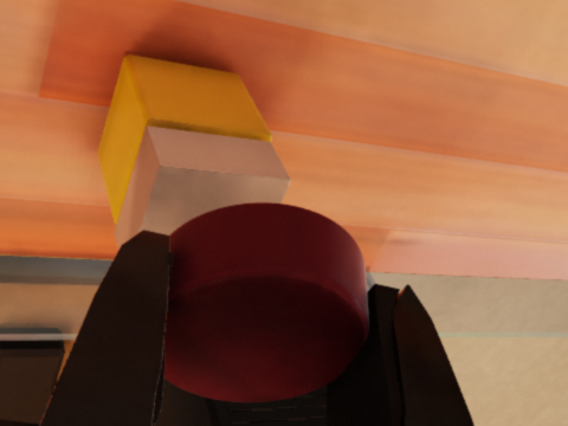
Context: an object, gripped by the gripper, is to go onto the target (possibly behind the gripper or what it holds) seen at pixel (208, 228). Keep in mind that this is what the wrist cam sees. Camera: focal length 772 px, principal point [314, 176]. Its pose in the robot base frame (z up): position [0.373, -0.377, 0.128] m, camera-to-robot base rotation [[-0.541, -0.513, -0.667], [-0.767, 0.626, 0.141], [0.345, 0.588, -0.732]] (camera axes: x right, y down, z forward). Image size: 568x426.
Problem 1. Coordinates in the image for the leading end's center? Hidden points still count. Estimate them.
[259, 273]

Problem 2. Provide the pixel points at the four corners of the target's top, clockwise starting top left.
[158, 164], [293, 178], [249, 281], [123, 277]

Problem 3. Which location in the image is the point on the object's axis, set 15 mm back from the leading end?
[260, 338]

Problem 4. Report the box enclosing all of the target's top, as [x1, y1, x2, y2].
[123, 164, 293, 281]

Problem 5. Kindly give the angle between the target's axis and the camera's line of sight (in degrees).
43 deg

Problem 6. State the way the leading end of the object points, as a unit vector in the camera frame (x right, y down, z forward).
[-0.07, -0.69, 0.72]

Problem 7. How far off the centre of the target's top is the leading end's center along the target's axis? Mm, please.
19.0 mm

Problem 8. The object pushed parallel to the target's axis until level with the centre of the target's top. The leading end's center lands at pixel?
[232, 211]

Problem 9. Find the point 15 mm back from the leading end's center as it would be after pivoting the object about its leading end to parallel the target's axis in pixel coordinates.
[283, 330]

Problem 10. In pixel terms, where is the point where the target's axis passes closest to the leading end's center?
[232, 291]

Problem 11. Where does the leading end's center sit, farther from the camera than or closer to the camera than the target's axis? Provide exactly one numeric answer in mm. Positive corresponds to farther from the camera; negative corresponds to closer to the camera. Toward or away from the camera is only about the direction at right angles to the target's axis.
-1.8

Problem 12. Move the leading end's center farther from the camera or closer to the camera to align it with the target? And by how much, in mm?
farther, 1.8 mm

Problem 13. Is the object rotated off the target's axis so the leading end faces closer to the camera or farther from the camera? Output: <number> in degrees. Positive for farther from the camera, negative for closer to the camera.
-1

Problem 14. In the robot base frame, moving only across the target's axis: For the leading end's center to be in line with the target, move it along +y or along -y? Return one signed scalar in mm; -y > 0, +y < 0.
-6.2

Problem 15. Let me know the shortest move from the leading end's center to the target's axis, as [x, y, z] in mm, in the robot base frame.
[0.8, 6.2, 0.0]

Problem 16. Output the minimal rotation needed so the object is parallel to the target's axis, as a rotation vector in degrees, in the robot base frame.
[16, -5, 0]

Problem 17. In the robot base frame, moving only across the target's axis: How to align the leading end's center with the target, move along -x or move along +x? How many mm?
+x, 0.8 mm

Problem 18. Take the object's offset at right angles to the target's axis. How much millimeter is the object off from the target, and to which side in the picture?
6.0 mm to the right

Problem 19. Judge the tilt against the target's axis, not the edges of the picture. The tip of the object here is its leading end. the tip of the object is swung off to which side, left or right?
right

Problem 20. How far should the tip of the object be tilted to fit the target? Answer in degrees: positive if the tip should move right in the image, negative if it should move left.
-17°
